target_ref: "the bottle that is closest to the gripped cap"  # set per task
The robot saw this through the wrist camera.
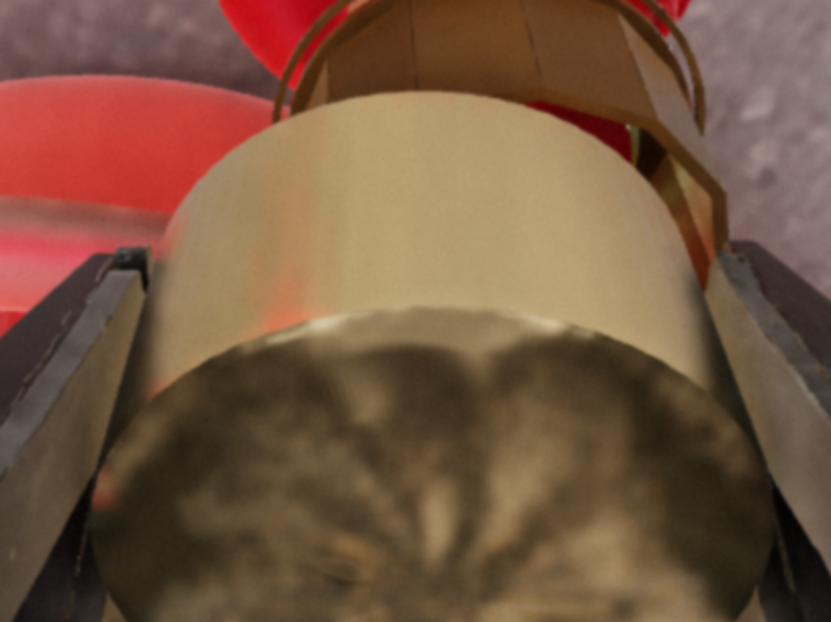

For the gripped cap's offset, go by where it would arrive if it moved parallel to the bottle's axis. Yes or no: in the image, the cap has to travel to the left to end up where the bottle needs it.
No
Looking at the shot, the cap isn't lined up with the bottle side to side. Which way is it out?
Left
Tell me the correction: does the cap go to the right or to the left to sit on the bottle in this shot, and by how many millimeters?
To the right, 8.8 millimeters
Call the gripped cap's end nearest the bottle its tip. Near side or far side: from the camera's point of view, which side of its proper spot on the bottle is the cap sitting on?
Near side
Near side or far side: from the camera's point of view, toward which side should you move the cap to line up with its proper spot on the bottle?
Far side
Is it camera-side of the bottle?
Yes.
